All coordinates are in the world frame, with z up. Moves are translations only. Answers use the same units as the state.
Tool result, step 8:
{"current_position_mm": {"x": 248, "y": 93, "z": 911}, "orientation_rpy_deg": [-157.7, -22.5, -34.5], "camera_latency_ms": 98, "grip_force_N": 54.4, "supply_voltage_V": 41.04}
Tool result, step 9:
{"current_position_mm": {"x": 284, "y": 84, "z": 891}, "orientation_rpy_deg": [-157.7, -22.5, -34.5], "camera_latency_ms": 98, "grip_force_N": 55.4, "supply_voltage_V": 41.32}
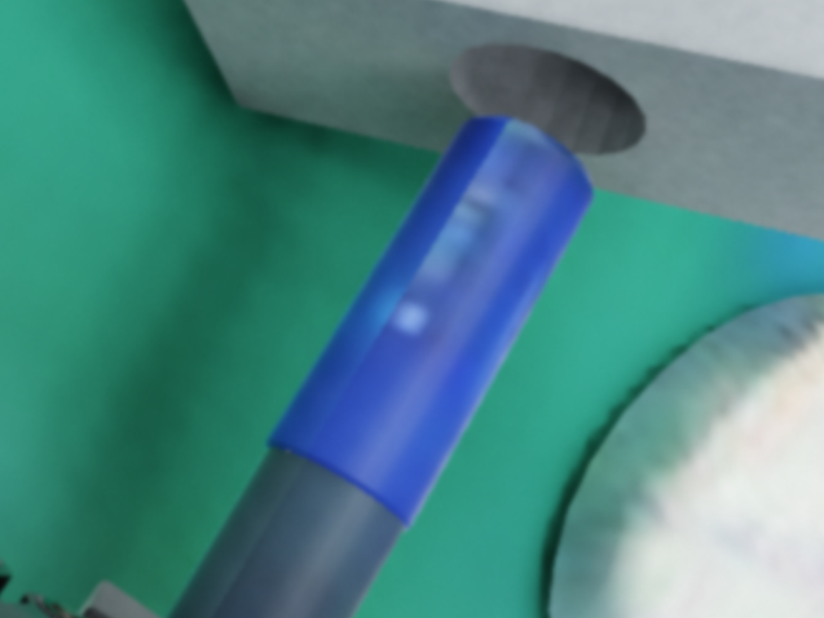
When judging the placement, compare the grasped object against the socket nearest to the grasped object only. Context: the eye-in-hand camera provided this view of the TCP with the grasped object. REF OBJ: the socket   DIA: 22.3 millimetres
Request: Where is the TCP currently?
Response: {"x": 284, "y": 84, "z": 891}
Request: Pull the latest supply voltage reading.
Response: 41.32 V
